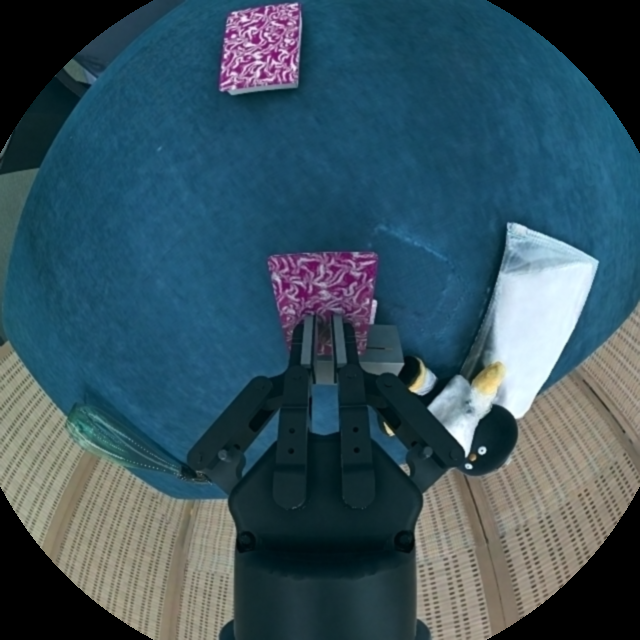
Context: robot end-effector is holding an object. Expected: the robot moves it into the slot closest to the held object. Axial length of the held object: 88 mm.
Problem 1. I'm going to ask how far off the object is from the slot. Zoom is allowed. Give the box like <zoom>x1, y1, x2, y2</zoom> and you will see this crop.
<zoom>240, 190, 480, 430</zoom>
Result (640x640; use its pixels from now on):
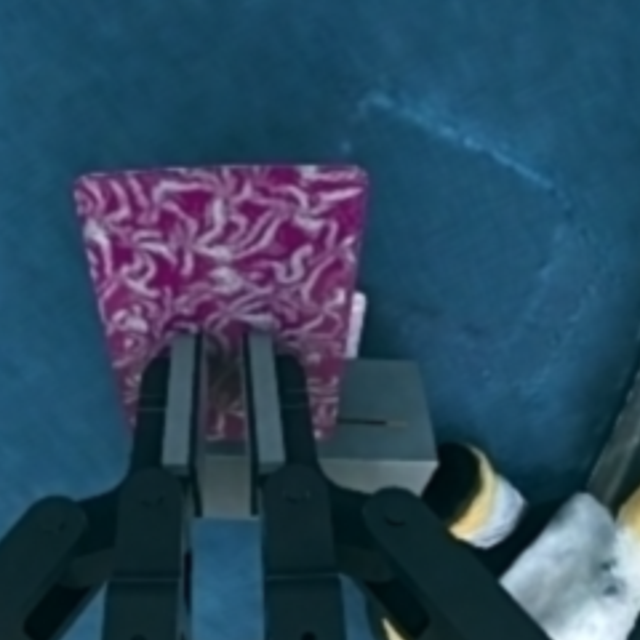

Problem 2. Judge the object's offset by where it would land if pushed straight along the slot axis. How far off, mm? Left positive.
17 mm

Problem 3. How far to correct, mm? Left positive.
-17 mm

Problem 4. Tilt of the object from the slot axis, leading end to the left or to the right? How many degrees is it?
Right, 5 degrees

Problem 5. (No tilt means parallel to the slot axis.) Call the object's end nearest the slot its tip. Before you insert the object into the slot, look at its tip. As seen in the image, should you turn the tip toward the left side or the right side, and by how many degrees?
The left side, 5 degrees

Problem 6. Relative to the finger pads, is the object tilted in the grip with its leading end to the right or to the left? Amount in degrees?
0 degrees

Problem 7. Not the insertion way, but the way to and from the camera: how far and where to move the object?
14 mm farther from the camera

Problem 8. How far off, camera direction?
14 mm too close to the camera.

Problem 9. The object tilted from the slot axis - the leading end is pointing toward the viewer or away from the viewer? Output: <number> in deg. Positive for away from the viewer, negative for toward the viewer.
0

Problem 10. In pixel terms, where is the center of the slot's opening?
[293, 419]

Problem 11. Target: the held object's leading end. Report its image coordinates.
[230, 440]

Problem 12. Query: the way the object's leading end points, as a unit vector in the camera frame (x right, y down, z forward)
[0.04, 0.69, 0.73]

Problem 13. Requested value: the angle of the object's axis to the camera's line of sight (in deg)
35 degrees

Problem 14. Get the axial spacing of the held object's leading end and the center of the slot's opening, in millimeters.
3 mm

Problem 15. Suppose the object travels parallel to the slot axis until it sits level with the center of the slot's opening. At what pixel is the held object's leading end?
[230, 447]
